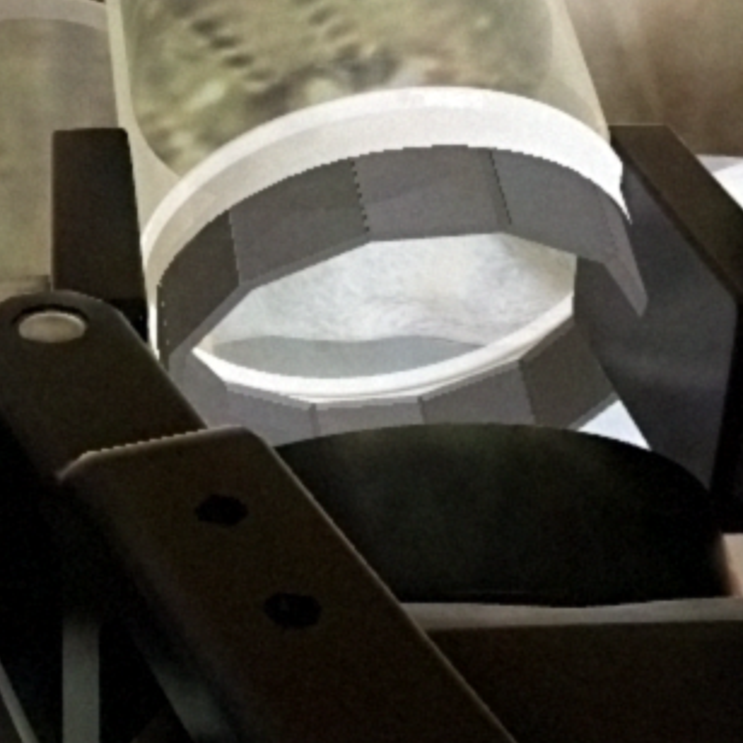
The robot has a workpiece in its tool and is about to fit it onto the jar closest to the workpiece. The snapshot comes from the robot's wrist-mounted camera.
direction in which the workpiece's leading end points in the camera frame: [-0.03, -0.82, 0.57]
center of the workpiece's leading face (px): (403, 550)
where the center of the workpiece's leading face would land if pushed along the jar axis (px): (365, 383)
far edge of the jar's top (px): (432, 490)
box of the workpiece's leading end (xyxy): [102, 421, 714, 648]
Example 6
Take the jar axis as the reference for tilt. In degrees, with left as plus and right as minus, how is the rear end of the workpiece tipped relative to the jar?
+5°
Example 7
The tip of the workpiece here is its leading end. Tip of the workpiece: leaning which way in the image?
Right
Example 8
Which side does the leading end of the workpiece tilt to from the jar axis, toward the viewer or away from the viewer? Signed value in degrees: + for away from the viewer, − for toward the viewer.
-5
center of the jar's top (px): (407, 375)
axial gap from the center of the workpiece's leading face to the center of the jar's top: 16.5 mm
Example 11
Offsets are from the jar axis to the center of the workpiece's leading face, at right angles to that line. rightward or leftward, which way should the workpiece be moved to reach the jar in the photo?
rightward
